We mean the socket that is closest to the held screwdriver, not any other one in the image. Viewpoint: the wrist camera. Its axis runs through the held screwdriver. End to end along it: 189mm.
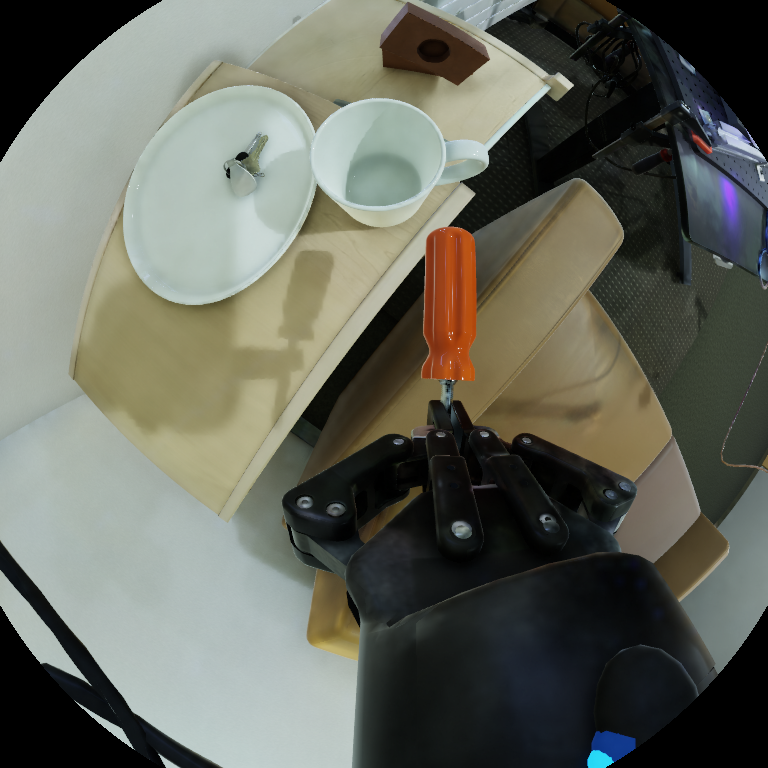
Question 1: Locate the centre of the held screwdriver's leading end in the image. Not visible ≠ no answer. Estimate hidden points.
(450, 234)
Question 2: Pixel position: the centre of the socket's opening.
(433, 51)
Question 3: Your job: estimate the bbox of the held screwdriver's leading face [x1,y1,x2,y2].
[428, 224, 471, 243]
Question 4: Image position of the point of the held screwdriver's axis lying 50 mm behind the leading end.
(450, 316)
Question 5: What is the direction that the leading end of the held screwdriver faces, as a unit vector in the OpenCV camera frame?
[0.05, -1.00, -0.02]
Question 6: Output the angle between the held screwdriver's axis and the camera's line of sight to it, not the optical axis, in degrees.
63°
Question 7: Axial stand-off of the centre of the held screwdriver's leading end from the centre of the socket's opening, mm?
Can't tell exactly at this size: roughly 217 to 255 mm. A closer look would help.
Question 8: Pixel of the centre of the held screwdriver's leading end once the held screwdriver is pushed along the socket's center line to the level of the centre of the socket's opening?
(435, 44)
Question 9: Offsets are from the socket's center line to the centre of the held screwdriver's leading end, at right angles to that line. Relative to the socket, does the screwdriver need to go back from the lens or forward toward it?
Back from the lens, 9.2 mm.
